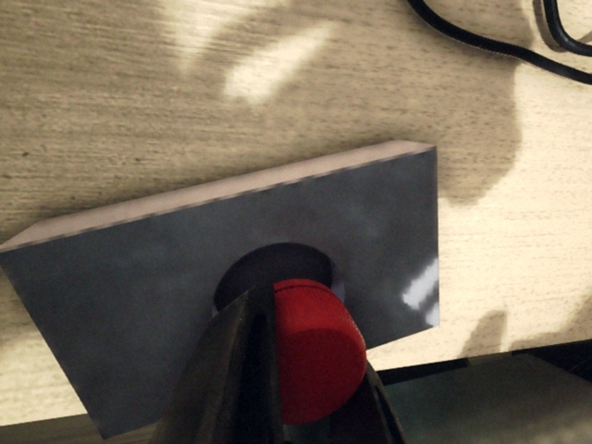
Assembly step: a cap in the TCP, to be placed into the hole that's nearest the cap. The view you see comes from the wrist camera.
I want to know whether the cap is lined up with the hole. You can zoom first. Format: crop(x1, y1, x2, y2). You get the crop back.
crop(140, 150, 420, 430)
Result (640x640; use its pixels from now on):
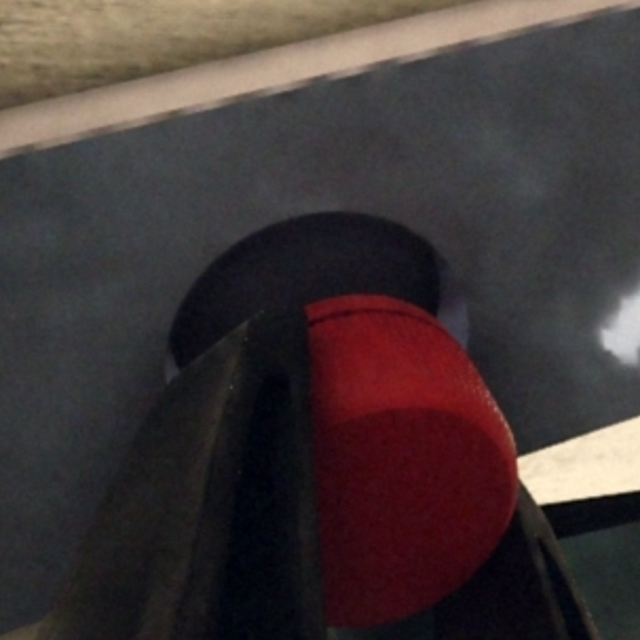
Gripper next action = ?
Move the cap 6.1 mm to the near side. Then guide it straight in.
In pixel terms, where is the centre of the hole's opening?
(324, 354)
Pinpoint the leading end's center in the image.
(345, 411)
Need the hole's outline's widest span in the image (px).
311 px
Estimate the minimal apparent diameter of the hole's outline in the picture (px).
258 px
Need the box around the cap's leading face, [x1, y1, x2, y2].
[212, 293, 468, 517]
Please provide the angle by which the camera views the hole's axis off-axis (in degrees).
35 degrees
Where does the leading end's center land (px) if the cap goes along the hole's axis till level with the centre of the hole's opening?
(339, 393)
